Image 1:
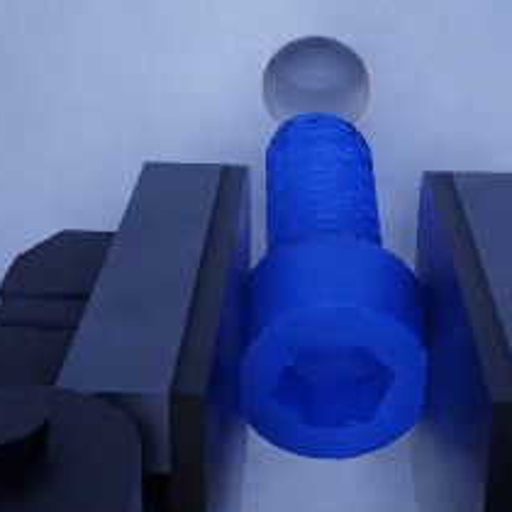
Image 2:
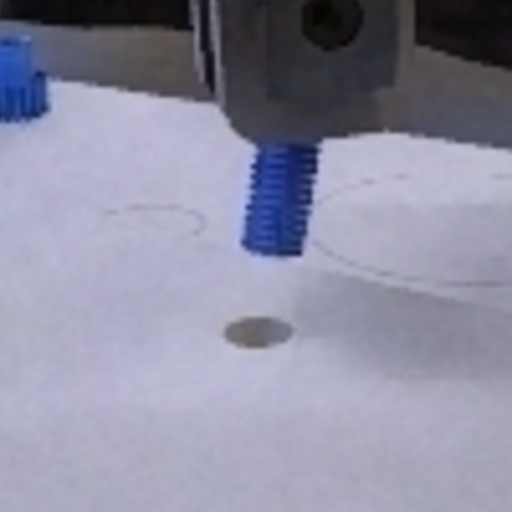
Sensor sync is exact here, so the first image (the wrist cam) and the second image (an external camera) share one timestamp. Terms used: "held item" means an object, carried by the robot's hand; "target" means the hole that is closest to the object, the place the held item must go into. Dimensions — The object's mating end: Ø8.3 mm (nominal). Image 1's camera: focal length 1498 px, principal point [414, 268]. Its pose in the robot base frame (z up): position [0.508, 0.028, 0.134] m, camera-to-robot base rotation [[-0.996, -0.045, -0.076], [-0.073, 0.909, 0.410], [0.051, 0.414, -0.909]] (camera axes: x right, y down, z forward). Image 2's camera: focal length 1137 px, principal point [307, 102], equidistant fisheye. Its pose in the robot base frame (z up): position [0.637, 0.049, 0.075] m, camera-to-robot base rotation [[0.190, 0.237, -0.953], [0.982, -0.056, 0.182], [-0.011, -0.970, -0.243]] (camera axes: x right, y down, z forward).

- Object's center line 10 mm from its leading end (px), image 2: [284, 171]
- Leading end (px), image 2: [272, 248]
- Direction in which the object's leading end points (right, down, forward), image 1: [-0.09, -0.58, 0.81]
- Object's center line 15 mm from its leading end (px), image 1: [327, 265]
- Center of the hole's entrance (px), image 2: [258, 331]
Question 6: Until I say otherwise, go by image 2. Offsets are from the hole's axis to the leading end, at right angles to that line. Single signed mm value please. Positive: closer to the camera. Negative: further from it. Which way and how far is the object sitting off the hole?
-0.7
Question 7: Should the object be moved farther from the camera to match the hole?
No
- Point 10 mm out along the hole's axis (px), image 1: [315, 127]
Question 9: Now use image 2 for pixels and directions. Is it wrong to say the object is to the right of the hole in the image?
No
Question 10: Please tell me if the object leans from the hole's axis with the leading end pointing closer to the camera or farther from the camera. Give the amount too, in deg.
5° closer
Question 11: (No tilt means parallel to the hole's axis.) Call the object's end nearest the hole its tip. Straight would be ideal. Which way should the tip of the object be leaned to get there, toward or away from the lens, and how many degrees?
Away from the lens, 5°
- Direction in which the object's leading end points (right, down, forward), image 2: [-0.16, 0.98, 0.15]
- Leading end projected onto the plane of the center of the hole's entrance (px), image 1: [319, 112]
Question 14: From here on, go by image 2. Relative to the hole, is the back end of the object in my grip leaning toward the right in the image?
Yes
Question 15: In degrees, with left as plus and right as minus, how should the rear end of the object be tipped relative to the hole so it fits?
+10°
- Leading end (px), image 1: [319, 157]
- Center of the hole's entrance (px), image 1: [316, 89]
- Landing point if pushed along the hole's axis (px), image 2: [273, 328]
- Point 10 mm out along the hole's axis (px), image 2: [256, 259]
